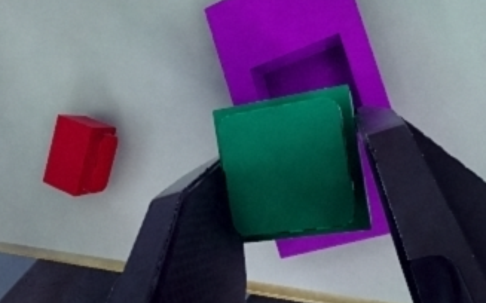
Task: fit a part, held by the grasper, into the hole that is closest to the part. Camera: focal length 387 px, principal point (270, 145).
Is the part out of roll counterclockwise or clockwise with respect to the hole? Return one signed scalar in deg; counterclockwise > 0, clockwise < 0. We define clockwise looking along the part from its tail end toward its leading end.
-8
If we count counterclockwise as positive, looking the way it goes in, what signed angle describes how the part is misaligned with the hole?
-8°
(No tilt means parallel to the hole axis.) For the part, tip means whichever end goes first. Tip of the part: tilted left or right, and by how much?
Left by 4°
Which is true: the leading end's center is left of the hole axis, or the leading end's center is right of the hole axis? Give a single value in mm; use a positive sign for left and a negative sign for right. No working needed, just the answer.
-4
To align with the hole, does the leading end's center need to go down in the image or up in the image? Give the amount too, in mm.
Up, 19 mm
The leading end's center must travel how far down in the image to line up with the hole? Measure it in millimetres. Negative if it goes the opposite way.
-19
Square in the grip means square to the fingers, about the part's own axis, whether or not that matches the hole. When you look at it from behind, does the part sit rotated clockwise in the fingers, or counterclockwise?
clockwise
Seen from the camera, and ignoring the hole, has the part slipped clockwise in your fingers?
Yes
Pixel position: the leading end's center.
(301, 162)
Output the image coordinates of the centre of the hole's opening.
(307, 97)
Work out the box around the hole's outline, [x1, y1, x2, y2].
[249, 32, 370, 158]
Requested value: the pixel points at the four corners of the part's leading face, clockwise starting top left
(237, 115), (350, 94), (370, 213), (255, 227)
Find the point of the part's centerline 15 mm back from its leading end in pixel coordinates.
(291, 166)
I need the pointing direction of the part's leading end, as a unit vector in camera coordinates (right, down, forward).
[0.24, -0.01, 0.97]
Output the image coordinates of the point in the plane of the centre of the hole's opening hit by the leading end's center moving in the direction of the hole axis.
(319, 157)
